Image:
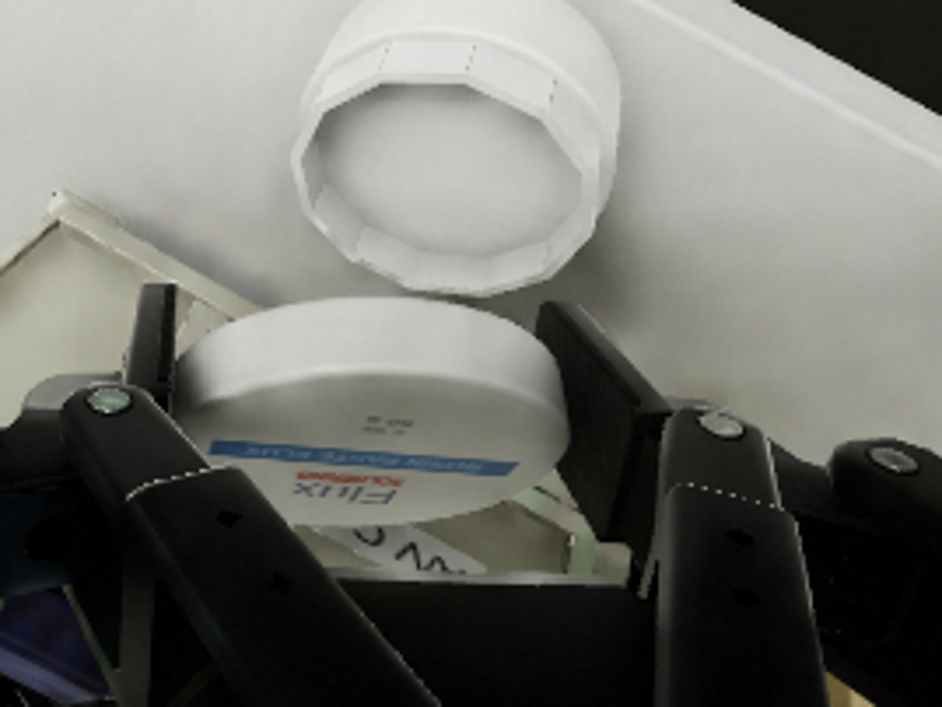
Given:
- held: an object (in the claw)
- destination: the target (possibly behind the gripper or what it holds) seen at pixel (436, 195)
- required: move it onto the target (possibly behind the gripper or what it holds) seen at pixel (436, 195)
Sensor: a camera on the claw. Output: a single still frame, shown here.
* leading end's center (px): [357, 391]
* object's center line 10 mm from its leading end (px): [361, 449]
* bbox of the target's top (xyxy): [292, 72, 595, 295]
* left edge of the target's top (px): [291, 153]
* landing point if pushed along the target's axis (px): [414, 212]

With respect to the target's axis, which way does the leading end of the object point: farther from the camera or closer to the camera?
closer

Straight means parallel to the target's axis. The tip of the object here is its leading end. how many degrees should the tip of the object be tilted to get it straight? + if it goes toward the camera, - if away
-6°

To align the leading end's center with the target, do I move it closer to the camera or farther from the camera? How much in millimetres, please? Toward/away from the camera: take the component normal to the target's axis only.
6.1 mm closer

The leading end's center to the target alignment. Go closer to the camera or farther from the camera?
closer

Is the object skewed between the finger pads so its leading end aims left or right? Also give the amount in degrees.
0°

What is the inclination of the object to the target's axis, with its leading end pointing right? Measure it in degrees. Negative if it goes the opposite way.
-19

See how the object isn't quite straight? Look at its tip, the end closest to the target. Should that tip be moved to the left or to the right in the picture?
Right

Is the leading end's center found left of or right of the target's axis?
left

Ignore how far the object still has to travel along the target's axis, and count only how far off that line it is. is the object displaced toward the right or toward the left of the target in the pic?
toward the left
